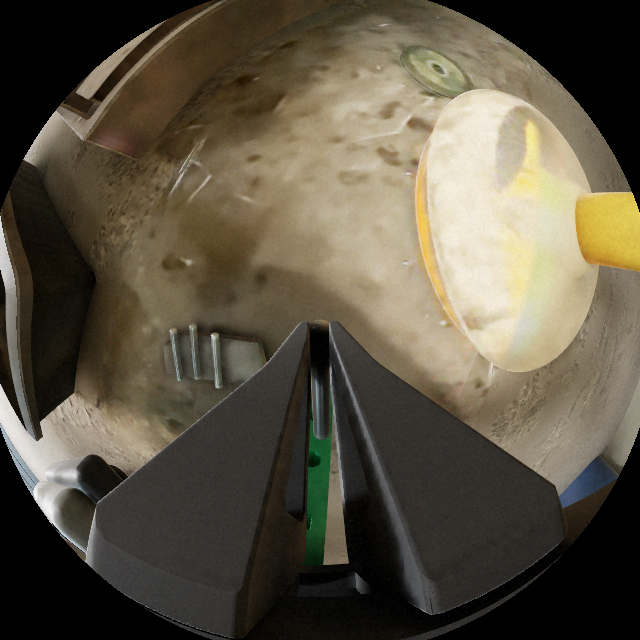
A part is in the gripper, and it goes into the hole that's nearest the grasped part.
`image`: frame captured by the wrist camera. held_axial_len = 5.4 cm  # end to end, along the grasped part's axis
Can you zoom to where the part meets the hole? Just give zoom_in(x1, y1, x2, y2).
zoom_in(250, 360, 380, 490)
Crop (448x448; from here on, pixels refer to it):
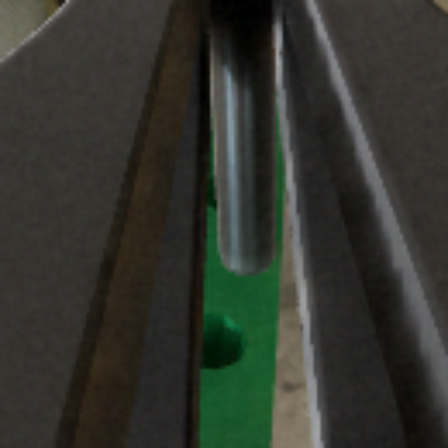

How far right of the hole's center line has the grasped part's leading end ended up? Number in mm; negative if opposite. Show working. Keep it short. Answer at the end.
Leading end at (248, 261), hole at (209, 340)
Gap along the axis ≈ 21.0 mm
Pushed straight in, it lands at (234, 358)
Its miss has a component of 27.5 px right
Scale that way ≈ 6.78 px/mm
Offset = 27.5 / 6.78 = 4.1 mm
Answer: +4.1

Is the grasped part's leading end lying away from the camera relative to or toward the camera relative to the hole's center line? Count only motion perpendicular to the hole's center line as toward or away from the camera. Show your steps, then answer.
Leading end at (248, 261), hole at (209, 340)
Gap along the axis ≈ 21.0 mm
Pushed straight in, it lands at (234, 358)
Its miss has a component of 15.3 px toward the camera
Scale that way ≈ 4.9 px/mm
Offset = 15.3 / 4.9 = 3.1 mm
Answer: toward

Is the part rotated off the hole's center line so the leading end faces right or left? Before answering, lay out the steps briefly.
Leading end at (248, 261)
30 mm back along its center line: (243, 72)
If it were straight, that would be at (272, 71)
The difference has a component of 28.9 px left
At about 8.92 px/mm, that's 28.9 / 8.92 = 3.2 mm
Its tail end leans asin(3.2 / 30) = 6° that way, so its leading end points right
Answer: right
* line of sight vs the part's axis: 45°
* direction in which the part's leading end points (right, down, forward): [0.02, 0.96, 0.28]
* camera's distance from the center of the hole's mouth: 12.7 cm
